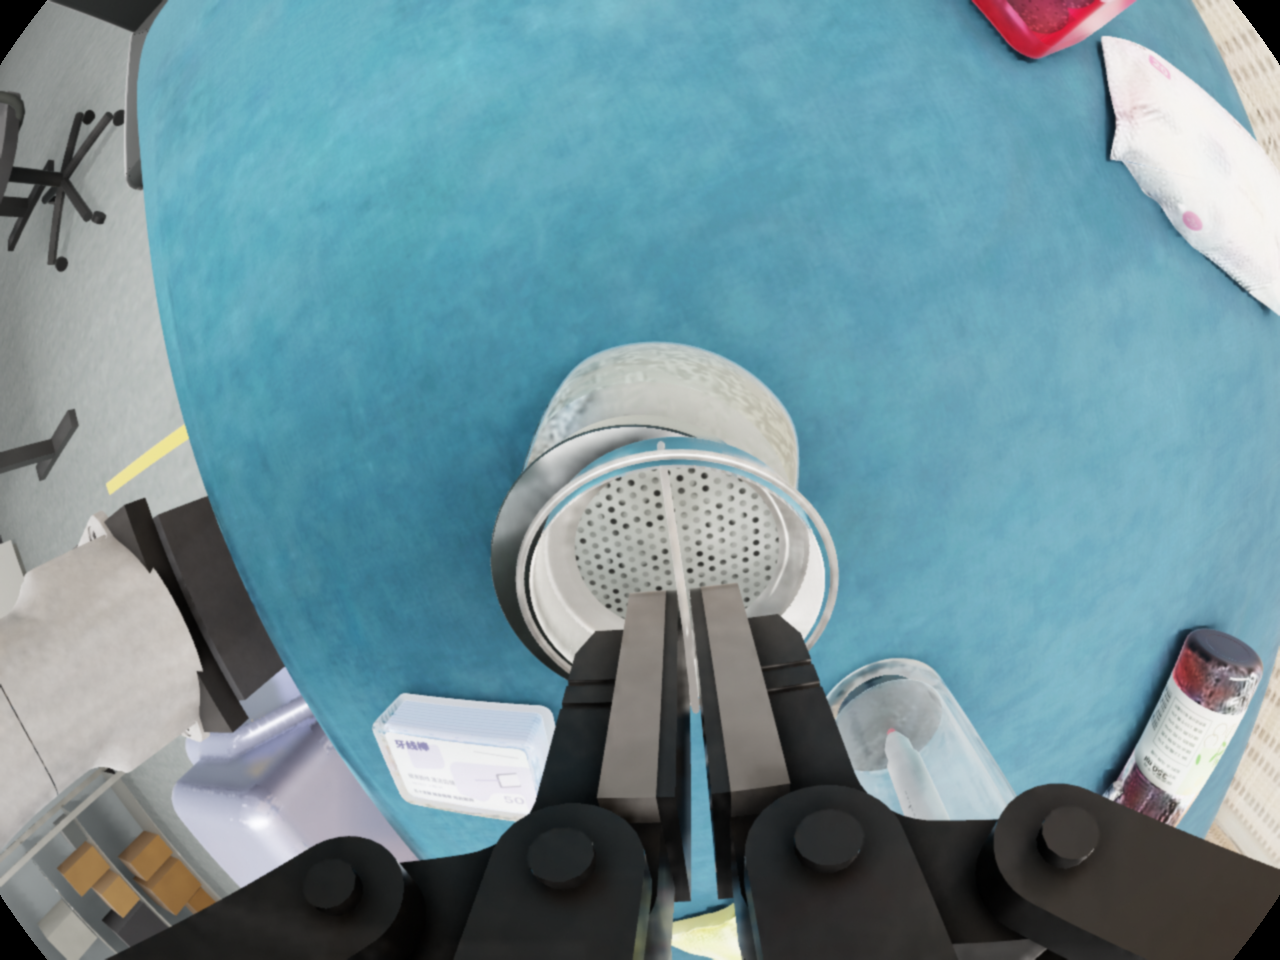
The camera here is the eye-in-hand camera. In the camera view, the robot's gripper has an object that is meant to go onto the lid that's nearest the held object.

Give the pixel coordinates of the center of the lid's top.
[635, 578]
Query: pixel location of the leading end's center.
[676, 554]
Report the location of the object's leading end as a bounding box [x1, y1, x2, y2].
[553, 438, 800, 644]
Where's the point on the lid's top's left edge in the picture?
[489, 547]
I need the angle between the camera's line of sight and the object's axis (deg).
34°
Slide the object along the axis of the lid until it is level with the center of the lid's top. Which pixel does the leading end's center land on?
[679, 531]
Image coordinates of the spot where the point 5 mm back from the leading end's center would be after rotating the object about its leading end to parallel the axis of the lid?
[675, 565]
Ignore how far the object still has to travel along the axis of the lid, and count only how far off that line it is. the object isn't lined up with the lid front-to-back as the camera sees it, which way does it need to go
back, away from the camera
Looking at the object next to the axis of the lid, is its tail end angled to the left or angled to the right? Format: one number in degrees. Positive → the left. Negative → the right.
-5
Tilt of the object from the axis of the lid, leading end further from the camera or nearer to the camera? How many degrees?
Nearer, 12°
